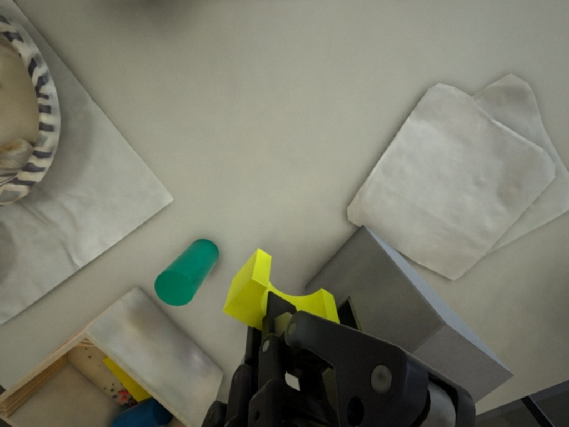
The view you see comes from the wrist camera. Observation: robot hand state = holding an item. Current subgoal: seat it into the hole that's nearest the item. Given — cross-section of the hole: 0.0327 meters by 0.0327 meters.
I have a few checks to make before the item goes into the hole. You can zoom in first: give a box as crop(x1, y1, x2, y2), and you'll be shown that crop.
crop(220, 207, 440, 427)
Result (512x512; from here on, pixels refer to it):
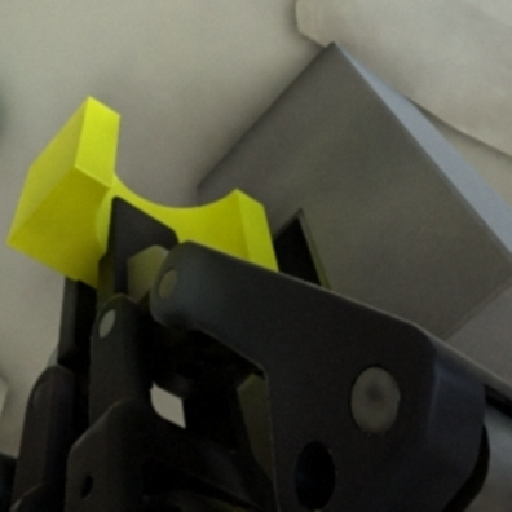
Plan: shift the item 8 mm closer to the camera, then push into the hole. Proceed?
No. Swing the item's tail end 4° up in the image and 5° farther from the camera, pivoting on its leading end. Turn it 5° counterclockwise, as seen from its tail end. Then make that move, and slide it straight in.
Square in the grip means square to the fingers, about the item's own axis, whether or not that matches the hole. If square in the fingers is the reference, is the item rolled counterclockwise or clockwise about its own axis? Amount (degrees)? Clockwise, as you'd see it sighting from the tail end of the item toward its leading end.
clockwise, 7°
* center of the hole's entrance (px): (268, 296)
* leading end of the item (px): (236, 274)
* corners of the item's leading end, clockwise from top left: (199, 263), (262, 204), (282, 288), (206, 352)
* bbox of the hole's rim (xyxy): [223, 215, 327, 390]
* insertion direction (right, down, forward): [0.79, 0.59, 0.13]
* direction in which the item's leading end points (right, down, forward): [0.80, 0.55, 0.23]
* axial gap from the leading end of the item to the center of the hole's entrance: 7 mm
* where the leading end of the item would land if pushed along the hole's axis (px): (255, 287)
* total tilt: 6°
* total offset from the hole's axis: 8 mm
